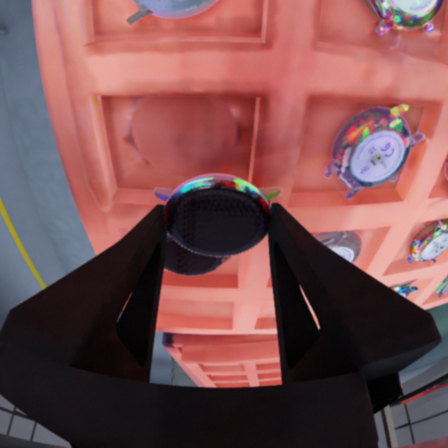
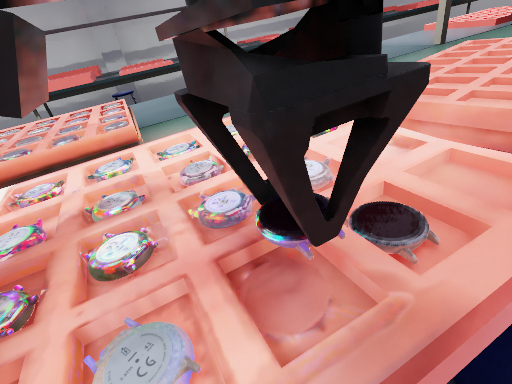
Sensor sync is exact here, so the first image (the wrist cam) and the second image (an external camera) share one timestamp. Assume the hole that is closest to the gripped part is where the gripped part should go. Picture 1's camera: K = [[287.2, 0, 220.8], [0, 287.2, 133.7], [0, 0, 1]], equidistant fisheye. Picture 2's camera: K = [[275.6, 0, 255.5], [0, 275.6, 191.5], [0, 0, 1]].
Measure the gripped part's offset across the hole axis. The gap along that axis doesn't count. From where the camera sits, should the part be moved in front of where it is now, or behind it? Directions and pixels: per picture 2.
in front

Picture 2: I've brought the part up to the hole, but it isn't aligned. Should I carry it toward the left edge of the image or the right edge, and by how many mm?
The left edge, 5.6 mm

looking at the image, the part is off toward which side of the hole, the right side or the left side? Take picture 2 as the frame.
the right side
